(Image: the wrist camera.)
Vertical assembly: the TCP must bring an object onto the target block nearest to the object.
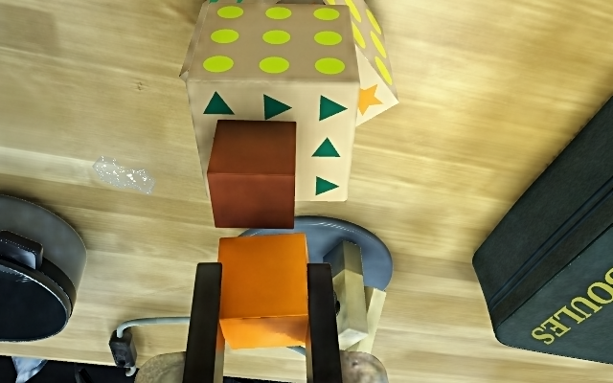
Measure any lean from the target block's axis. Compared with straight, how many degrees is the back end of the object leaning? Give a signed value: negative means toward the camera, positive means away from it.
+8°

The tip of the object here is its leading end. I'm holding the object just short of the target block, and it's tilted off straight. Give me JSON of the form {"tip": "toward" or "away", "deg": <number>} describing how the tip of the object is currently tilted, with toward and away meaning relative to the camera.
{"tip": "toward", "deg": 8}

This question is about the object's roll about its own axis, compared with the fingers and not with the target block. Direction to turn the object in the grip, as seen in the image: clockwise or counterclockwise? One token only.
clockwise

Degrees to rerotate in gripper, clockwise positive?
+7°

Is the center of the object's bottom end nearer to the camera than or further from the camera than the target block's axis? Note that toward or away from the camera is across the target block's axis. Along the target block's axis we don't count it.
further

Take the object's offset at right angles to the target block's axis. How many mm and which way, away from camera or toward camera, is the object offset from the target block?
14.1 mm away from the camera.

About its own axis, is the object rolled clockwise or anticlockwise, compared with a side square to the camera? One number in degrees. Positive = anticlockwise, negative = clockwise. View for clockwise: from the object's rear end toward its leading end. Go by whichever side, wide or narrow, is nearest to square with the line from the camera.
8

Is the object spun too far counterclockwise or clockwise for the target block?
Counterclockwise

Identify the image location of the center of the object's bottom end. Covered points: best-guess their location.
(267, 254)

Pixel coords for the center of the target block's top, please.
(252, 203)

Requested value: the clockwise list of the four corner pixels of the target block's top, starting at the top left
(205, 173), (295, 175), (294, 230), (214, 228)

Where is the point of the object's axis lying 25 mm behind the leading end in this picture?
(266, 332)

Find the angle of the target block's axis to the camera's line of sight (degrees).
48 degrees

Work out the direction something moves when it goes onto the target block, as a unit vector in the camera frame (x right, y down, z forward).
[0.00, -0.72, 0.69]

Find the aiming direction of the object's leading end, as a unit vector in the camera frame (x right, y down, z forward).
[-0.03, -0.82, 0.58]

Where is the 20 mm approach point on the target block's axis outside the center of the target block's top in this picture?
(247, 257)

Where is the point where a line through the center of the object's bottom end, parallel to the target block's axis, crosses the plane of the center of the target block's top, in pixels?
(269, 233)

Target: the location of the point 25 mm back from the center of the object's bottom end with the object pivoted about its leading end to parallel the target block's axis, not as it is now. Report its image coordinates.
(262, 327)

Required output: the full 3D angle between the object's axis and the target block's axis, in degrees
9 degrees
